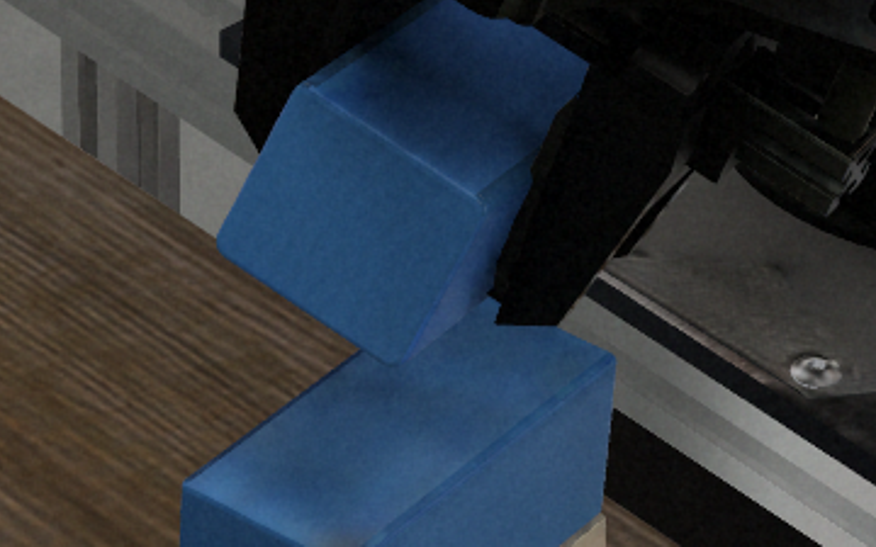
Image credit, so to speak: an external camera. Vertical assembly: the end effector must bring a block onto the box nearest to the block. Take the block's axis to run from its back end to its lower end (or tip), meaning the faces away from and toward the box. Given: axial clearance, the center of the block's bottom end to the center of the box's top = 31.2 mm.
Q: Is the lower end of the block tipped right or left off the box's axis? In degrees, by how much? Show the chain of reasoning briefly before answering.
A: Lower end at (406, 234)
20 mm back along its center line: (463, 118)
If it were straight, that would be at (409, 113)
The difference has a component of 54.6 px right
At about 7.63 px/mm, that's 54.6 / 7.63 = 7.2 mm
Its back end leans asin(7.2 / 20) = 21° that way, so its lower end points left
=> left, 21°
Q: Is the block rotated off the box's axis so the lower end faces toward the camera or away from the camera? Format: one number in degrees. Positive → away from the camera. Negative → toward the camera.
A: -4
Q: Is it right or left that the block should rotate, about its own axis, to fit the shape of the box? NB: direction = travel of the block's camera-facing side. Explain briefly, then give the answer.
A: Across its lower end, its midline runs from (316, 174) to (496, 295)
Matched to the box, that would run from (325, 169) to (487, 301)
So it's rolled about 9° right
=> left
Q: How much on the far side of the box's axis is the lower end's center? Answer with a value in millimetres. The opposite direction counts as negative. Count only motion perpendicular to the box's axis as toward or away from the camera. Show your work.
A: Lower end at (406, 234), box at (403, 415)
Gap along the axis ≈ 31.2 mm
Pushed straight on, it lands at (401, 415)
Its miss has a component of 0.9 px toward the camera
Scale that way ≈ 4.65 px/mm
Offset = 0.9 / 4.65 = 0.2 mm
=> -0.2
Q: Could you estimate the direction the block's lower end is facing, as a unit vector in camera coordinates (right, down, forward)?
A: [-0.38, 0.78, 0.50]
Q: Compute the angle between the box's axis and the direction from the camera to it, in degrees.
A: 51°
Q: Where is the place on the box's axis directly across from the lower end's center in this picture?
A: (408, 233)
